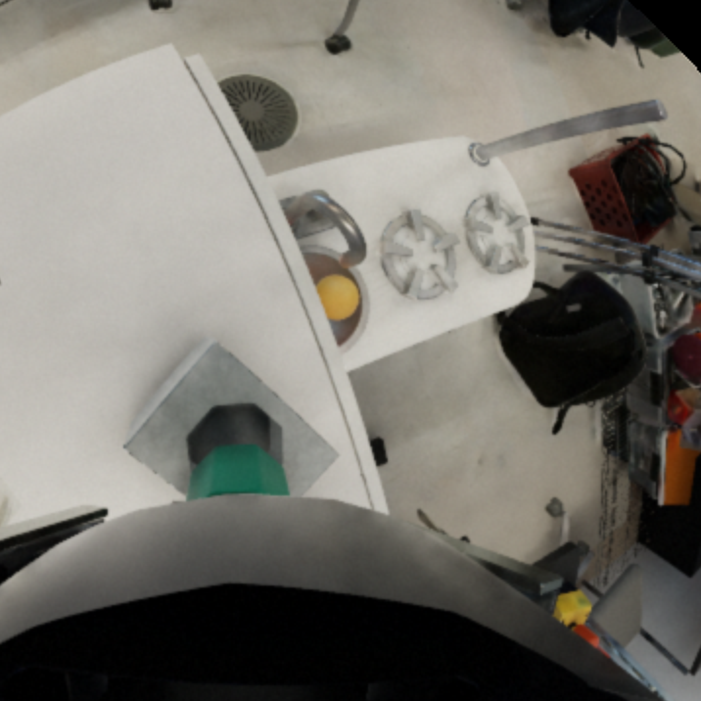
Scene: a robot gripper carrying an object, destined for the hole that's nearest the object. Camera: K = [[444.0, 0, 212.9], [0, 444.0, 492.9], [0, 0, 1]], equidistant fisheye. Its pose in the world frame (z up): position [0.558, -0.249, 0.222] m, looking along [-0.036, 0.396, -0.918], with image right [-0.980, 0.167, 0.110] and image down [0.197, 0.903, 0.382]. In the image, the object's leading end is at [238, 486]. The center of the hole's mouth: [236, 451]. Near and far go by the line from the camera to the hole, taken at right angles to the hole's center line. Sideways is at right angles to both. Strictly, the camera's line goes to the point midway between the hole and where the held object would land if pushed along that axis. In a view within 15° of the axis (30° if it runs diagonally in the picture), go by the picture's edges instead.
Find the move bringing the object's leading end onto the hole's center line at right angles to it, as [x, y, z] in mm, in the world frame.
[-2.0, -13.6, 0.0]
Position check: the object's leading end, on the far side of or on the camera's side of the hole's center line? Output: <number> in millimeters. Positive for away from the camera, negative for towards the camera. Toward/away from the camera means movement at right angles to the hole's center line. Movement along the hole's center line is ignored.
12.6
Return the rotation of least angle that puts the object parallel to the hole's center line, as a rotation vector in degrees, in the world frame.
[4, -9, 0]
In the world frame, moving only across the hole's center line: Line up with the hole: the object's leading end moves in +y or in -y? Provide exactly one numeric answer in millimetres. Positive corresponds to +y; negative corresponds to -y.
-13.6
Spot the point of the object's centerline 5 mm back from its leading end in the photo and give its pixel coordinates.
[238, 492]
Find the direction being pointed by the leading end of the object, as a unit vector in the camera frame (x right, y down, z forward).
[0.04, -0.47, 0.88]
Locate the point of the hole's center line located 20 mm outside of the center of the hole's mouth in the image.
[244, 467]
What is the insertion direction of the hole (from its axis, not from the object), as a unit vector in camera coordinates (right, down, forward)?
[-0.11, -0.38, 0.92]
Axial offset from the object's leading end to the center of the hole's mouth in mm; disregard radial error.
5.3 mm
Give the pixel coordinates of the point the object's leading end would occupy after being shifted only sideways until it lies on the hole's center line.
[238, 455]
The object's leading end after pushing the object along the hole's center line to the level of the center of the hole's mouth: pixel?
[236, 482]
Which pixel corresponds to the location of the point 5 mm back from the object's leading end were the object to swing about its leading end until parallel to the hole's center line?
[240, 491]
